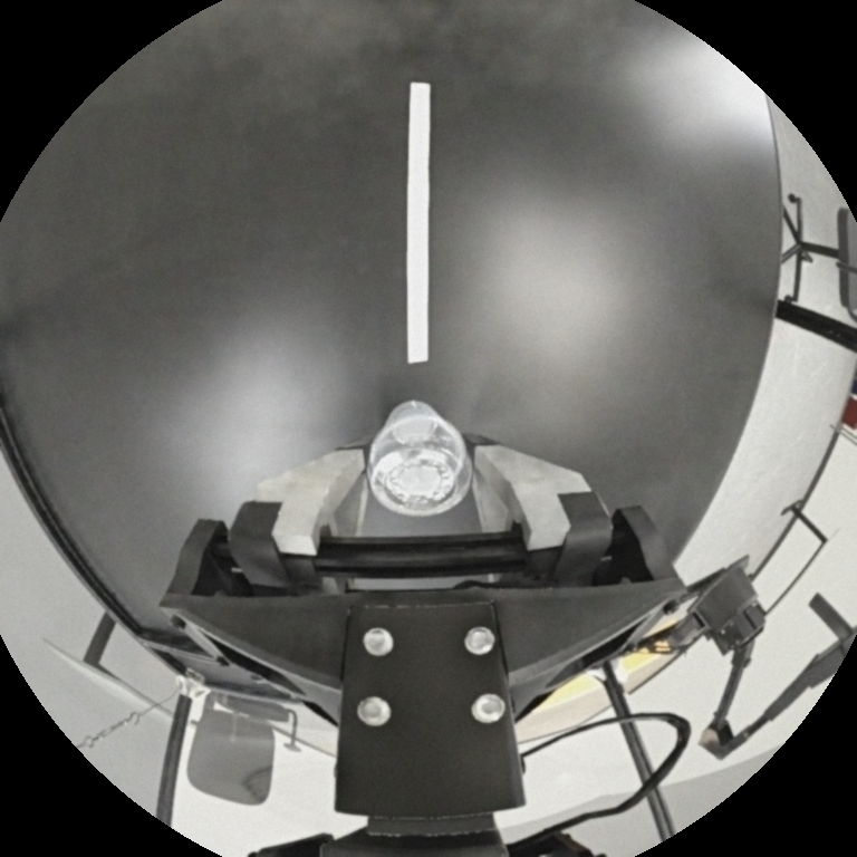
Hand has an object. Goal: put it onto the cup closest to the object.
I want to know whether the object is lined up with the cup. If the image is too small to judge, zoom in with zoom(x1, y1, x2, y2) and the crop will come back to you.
zoom(360, 400, 520, 560)
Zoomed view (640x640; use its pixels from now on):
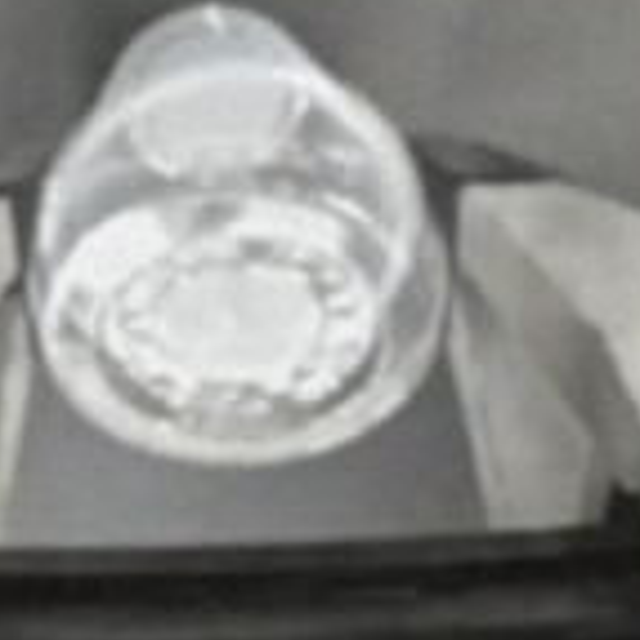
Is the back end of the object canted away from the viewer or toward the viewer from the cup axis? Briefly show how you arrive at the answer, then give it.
If it were straight, the object would be seen about 36° from end-on
It's seen about 44° from end-on
Its back end leans 44 - 36 = 8° away from the viewer, so its leading end points toward the viewer
Answer: Away
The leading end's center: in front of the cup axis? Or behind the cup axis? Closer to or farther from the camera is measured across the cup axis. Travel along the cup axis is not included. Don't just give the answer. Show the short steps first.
Leading end at (238, 294), cup at (232, 237)
Gap along the axis ≈ 4.5 mm
Pushed straight on, it lands at (235, 272)
Its miss has a component of 34.8 px away from the viewer
Scale that way ≈ 7.24 px/mm
Offset = 34.8 / 7.24 = 4.8 mm
Answer: Behind
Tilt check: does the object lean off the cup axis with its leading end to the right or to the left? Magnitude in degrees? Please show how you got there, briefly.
Leading end at (238, 294)
10 mm back along its center line: (240, 358)
If it were straight, that would be at (247, 348)
The difference has a component of 7.8 px to the left
At about 9.46 px/mm, that's 7.8 / 9.46 = 0.8 mm
Its back end leans asin(0.8 / 10) = 5° that way, so its leading end points to the right
Answer: Right, 5°
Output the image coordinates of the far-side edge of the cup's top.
(254, 384)
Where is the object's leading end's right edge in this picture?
(449, 274)
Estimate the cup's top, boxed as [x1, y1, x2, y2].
[36, 62, 422, 387]
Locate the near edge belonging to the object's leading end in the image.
(211, 126)
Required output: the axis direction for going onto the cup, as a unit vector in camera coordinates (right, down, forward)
[-0.11, -0.46, 0.88]
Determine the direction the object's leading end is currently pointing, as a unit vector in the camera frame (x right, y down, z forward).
[-0.04, -0.58, 0.81]
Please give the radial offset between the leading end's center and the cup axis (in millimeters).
4.8 mm
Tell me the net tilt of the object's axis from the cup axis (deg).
9°
